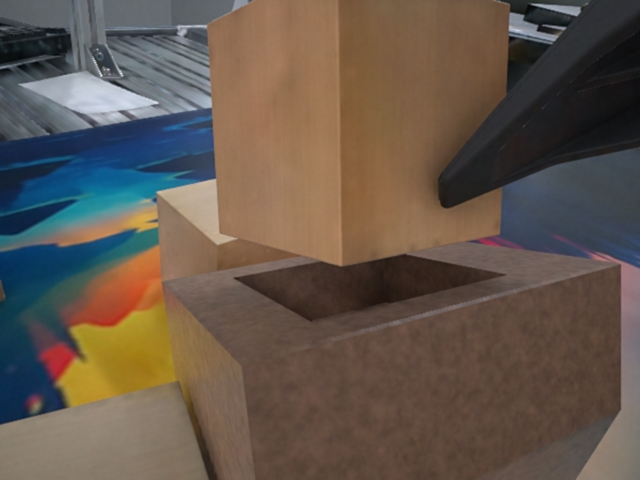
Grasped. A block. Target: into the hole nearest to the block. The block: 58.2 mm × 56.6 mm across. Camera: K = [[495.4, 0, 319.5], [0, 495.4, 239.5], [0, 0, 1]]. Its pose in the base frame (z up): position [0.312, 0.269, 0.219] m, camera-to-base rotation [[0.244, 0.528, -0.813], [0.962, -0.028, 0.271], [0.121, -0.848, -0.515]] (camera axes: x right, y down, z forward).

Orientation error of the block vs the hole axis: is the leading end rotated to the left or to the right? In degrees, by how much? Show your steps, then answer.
Leading end at (353, 234)
50 mm back along its center line: (351, 51)
If it were straight, that would be at (338, 53)
The difference has a component of 13.1 px to the right
At about 3.7 px/mm, that's 13.1 / 3.7 = 3.5 mm
Its tail end leans asin(3.5 / 50) = 4° that way, so its leading end points to the left
Answer: Left, 4 degrees
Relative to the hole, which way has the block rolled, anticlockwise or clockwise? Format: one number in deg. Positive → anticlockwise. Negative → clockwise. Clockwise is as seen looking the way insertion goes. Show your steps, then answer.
Across its leading end, its midline runs from (268, 247) to (420, 224)
Matched to the hole, that would run from (260, 244) to (431, 225)
So it's rolled about 10° anticlockwise
Answer: 10
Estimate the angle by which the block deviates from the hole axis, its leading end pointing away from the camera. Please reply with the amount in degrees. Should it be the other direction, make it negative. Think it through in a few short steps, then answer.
If it were straight, the block would be seen about 82° from end-on
It's seen about 80° from end-on
Its tail end leans 82 - 80 = 2° nearer to the camera, so its leading end points further from the camera
Answer: 2
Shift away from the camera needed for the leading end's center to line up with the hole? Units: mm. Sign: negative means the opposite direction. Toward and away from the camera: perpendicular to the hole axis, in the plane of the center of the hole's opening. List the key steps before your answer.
Leading end at (353, 234), hole at (356, 276)
Gap along the axis ≈ 12.4 mm
Pushed straight in, it lands at (356, 276)
Its miss has a component of 0.2 px further from the camera
Scale that way ≈ 0.78 px/mm
Offset = 0.2 / 0.78 = 0.3 mm
Answer: -0.3
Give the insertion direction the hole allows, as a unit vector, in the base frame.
[0.42, 0.10, -0.90]
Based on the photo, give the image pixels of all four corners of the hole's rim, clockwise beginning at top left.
(232, 277), (382, 249), (508, 274), (312, 322)
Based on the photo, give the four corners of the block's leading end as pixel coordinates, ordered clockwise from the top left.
(218, 233), (360, 215), (500, 235), (341, 267)
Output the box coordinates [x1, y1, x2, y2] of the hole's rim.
[232, 249, 508, 322]
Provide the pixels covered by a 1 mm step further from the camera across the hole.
0.8
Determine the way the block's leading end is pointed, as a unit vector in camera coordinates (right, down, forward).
[0.02, 0.98, 0.18]
